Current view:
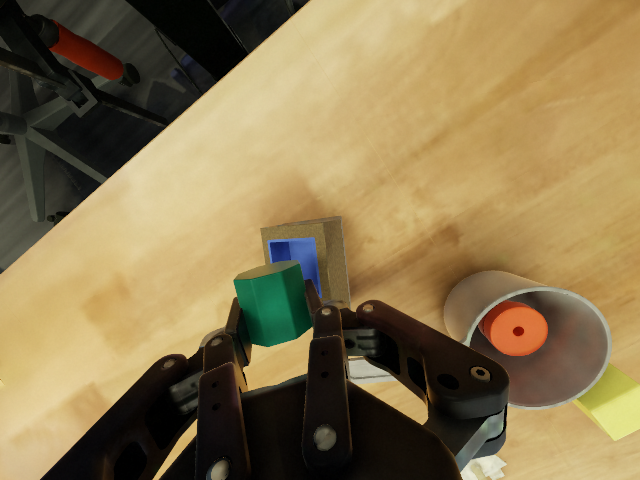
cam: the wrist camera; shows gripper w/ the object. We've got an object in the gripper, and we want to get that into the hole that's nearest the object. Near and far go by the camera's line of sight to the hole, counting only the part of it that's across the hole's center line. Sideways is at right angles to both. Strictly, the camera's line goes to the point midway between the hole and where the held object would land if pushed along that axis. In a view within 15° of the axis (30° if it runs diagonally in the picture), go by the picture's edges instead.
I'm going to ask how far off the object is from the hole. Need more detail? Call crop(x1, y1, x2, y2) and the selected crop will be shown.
crop(230, 210, 390, 370)
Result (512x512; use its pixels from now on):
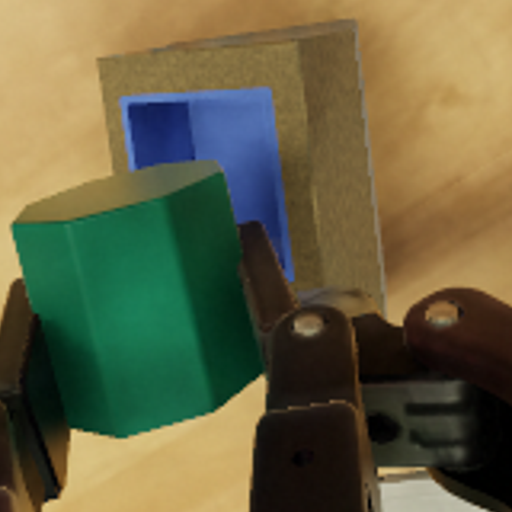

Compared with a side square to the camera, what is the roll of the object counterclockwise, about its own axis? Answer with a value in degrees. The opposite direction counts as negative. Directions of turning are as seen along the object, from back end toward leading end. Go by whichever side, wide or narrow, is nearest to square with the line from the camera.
-20.5

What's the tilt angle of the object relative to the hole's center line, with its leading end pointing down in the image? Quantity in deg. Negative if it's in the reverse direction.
-1.0

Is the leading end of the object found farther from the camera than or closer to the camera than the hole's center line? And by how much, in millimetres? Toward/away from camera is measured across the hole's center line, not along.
closer, 8 mm

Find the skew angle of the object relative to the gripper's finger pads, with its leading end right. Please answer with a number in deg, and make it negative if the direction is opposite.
44.8

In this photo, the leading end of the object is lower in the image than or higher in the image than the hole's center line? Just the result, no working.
lower

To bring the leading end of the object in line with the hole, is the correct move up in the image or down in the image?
up

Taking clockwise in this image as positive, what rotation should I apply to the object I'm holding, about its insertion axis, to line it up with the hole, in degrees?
+5.0°

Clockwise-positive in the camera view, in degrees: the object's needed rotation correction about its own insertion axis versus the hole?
5.0°

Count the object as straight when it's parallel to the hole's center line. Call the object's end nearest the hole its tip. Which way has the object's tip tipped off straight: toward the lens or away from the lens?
Toward the lens, by 5.5°.

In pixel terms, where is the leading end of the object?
(210, 249)

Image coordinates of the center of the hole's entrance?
(202, 185)

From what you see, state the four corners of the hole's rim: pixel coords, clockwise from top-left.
(126, 103), (264, 96), (286, 273), (148, 262)

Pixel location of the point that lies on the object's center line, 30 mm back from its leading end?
(97, 311)

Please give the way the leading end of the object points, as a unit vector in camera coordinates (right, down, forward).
[0.58, -0.21, 0.79]

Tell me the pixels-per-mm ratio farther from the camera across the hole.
3.4

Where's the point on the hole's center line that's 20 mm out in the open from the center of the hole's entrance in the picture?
(143, 209)

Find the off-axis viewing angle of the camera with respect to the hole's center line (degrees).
40.3 degrees

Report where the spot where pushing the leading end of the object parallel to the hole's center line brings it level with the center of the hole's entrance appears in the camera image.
(253, 226)
